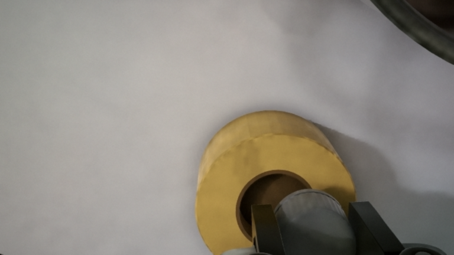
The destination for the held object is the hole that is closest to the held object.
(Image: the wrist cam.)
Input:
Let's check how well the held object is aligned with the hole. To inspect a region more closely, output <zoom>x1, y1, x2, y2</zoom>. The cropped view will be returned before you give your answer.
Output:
<zoom>200, 25, 430, 255</zoom>
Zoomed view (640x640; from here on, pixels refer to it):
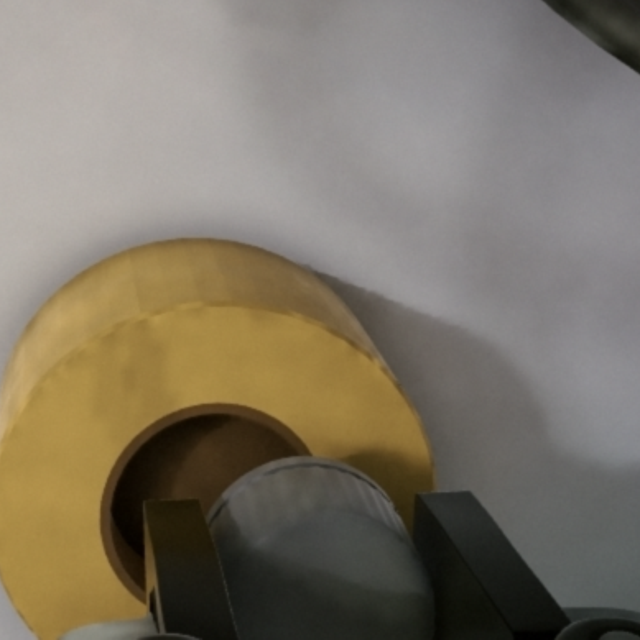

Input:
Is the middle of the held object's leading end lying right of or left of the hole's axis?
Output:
right

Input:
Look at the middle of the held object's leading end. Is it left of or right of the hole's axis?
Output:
right

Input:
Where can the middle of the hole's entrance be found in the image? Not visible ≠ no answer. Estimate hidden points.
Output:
(212, 516)

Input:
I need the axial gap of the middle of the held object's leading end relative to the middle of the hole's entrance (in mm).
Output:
15 mm

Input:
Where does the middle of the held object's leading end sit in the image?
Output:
(299, 564)

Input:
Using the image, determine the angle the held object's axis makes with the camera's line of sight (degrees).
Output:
27°

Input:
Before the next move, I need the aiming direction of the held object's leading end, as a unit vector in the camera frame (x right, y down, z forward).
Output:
[0.00, -0.24, 0.97]

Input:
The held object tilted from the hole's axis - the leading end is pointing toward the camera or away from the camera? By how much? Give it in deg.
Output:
away, 4°

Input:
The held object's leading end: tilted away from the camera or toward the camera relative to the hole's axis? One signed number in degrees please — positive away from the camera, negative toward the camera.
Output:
+4

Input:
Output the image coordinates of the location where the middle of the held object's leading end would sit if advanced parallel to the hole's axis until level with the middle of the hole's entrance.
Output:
(280, 510)

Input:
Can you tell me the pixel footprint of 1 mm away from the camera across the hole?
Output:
6.5

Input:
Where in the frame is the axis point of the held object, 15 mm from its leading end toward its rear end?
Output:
(321, 621)

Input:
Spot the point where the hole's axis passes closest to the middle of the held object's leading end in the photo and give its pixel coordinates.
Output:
(226, 571)

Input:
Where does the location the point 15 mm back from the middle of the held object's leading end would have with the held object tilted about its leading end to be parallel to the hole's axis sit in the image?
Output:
(322, 628)
